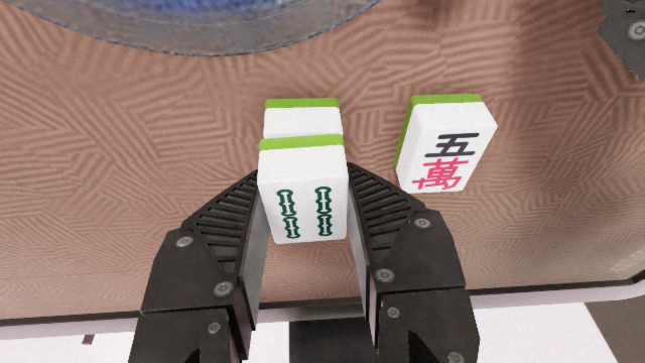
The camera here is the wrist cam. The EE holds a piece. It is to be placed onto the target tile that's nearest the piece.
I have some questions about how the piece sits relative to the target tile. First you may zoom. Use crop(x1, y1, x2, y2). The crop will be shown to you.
crop(200, 80, 360, 240)
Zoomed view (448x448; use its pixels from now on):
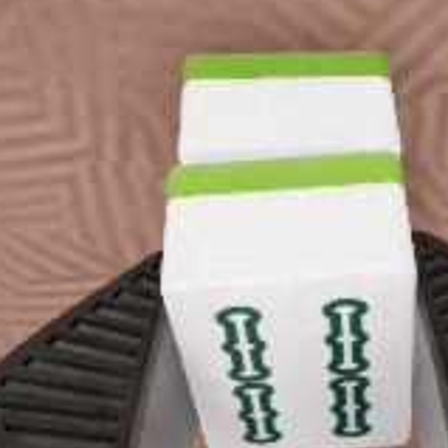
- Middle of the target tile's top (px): (292, 250)
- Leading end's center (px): (295, 258)
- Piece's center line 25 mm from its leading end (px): (300, 378)
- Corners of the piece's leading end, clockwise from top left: (166, 161), (399, 144), (396, 335), (213, 348)
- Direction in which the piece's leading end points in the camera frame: [-0.07, -0.77, 0.63]
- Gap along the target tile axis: 3.5 mm
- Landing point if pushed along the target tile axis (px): (294, 244)
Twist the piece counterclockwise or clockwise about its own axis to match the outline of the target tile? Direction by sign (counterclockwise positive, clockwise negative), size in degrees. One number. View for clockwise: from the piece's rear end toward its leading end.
-3.9
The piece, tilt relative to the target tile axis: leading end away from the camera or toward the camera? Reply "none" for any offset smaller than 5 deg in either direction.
none
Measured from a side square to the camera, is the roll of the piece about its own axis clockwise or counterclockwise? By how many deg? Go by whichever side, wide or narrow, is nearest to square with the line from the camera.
Counterclockwise, 2.7 deg
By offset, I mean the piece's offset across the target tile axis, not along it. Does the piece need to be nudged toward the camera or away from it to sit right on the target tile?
Away from it
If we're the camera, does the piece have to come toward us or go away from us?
away from us
